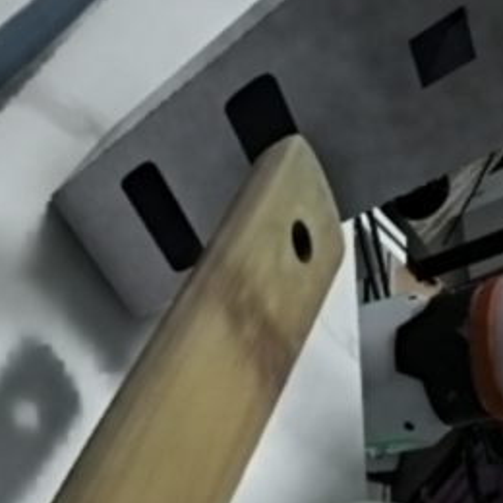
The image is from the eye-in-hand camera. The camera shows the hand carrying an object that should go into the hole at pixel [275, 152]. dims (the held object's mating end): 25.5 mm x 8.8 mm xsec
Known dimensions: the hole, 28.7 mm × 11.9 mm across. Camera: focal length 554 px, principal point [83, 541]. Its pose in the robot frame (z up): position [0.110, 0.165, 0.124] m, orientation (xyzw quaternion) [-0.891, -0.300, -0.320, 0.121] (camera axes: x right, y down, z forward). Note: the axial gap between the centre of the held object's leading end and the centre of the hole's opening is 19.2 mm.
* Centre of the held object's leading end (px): [309, 193]
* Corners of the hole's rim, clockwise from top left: [220, 103], [270, 66], [327, 198], [278, 223]
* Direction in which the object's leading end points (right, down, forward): [0.45, -0.79, 0.41]
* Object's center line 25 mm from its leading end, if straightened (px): [267, 268]
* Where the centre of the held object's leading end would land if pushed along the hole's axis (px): [335, 144]

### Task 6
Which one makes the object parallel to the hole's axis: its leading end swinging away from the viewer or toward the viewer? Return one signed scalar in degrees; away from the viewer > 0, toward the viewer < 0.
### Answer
0

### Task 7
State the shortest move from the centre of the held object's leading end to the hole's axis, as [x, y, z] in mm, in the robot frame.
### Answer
[-5.0, 0.0, -11.6]

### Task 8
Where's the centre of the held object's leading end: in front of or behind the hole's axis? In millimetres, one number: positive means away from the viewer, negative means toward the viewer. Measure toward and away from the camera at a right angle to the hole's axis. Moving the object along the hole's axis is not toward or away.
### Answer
-7

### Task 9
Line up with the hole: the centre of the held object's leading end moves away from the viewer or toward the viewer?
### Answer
Away

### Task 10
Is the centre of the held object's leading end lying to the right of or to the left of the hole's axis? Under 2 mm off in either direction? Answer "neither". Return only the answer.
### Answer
Right

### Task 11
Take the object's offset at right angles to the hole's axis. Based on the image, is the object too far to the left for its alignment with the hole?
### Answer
No

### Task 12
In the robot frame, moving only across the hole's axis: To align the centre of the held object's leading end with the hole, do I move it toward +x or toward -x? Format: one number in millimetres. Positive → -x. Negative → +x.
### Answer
5

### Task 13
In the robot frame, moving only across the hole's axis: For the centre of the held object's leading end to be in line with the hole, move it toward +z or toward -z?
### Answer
-z

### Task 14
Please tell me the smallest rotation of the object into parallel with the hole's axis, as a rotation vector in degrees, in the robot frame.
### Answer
[0, 0, 0]
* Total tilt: 0 degrees
